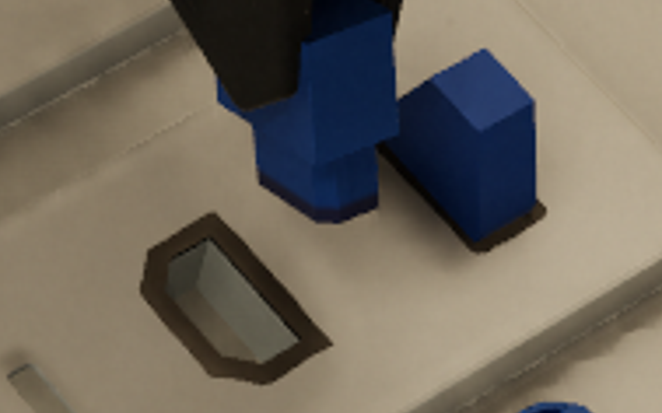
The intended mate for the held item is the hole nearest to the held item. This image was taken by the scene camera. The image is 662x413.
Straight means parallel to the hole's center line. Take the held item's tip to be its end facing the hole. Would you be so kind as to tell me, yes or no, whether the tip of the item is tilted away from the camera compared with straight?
No

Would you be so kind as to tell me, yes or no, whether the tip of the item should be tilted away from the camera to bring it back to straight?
Yes

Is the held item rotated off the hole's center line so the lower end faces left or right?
Right

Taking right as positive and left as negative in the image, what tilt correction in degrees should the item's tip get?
-19°

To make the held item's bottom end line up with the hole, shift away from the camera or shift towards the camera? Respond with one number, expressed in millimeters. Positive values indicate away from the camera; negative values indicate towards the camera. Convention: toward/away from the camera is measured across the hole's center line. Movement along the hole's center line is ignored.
-11

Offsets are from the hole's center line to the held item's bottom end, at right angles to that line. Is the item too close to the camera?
No.

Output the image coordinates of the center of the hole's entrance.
(225, 305)

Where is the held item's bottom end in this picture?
(313, 192)

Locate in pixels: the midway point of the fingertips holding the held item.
(322, 77)

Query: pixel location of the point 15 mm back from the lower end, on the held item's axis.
(305, 83)

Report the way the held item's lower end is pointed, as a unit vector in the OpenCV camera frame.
[0.17, 0.80, 0.58]

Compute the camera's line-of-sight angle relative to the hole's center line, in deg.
35°

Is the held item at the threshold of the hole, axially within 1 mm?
No

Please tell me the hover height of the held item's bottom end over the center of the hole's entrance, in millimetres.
13 mm

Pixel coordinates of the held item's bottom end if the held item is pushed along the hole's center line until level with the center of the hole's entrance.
(294, 251)

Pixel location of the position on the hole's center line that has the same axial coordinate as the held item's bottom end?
(242, 247)
